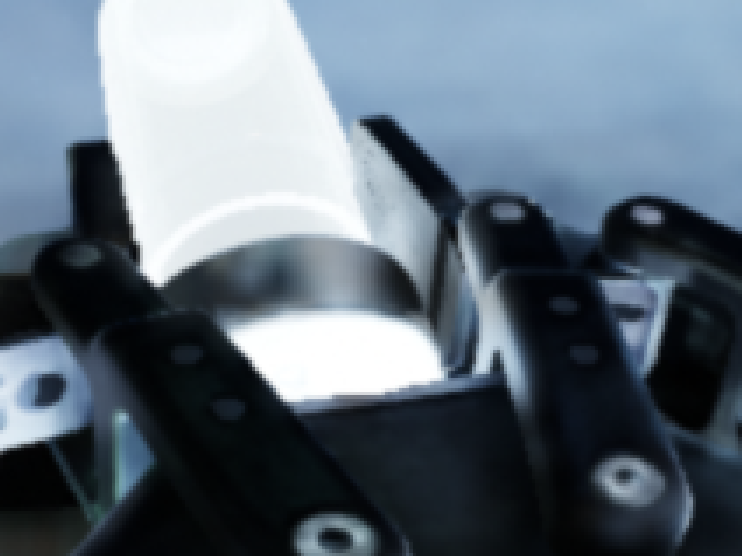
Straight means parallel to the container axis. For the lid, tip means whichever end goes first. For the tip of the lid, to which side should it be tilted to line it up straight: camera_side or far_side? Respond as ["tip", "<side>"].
["tip", "far_side"]
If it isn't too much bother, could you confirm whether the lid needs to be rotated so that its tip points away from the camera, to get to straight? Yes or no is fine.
Yes
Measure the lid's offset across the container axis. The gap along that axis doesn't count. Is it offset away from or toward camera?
Toward
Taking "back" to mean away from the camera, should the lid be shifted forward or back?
back
